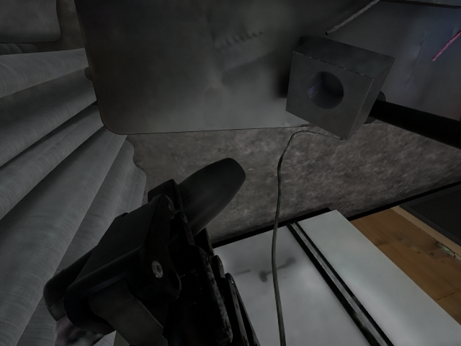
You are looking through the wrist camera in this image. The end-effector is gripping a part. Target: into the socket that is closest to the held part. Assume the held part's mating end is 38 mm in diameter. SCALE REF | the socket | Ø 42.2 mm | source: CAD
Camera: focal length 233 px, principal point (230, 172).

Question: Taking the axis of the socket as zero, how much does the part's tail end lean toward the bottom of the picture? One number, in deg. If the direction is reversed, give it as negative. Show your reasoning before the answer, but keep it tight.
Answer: Leading end at (236, 168)
50 mm back along its center line: (191, 205)
If it were straight, that would be at (192, 206)
The difference has a component of 0.9 px toward the top of the picture
At about 1.28 px/mm, that's 0.9 / 1.28 = 0.7 mm
Its tail end leans asin(0.7 / 50) = 1° that way, so its leading end points toward the bottom of the picture
=> -1
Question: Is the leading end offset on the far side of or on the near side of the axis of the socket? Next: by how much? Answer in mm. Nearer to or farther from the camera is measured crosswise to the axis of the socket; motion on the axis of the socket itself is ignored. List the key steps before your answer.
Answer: Leading end at (236, 168), socket at (324, 91)
Gap along the axis ≈ 134.8 mm
Pushed straight in, it lands at (322, 95)
Its miss has a component of 4.0 px to the far side
Scale that way ≈ 0.81 px/mm
Offset = 4.0 / 0.81 = 4.9 mm
=> far side, 4.9 mm
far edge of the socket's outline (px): (311, 101)
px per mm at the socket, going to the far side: 0.8
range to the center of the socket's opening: 28.2 cm
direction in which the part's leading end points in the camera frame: [0.71, -0.59, 0.39]
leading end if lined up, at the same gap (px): (236, 165)
